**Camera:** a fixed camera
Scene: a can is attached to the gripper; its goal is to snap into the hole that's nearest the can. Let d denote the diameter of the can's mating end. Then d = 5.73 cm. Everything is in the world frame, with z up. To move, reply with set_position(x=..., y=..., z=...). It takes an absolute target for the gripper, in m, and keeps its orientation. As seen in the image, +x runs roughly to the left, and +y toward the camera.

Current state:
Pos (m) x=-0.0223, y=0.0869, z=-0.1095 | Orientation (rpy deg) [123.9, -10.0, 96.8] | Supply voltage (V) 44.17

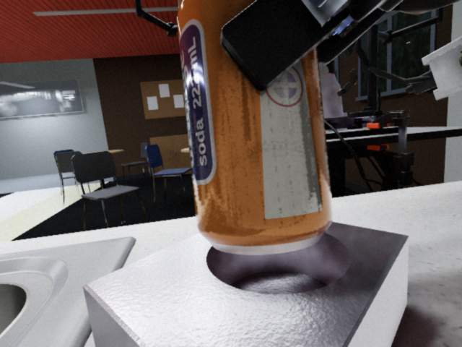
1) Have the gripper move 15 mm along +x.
set_position(x=-0.0073, y=0.0869, z=-0.1095)
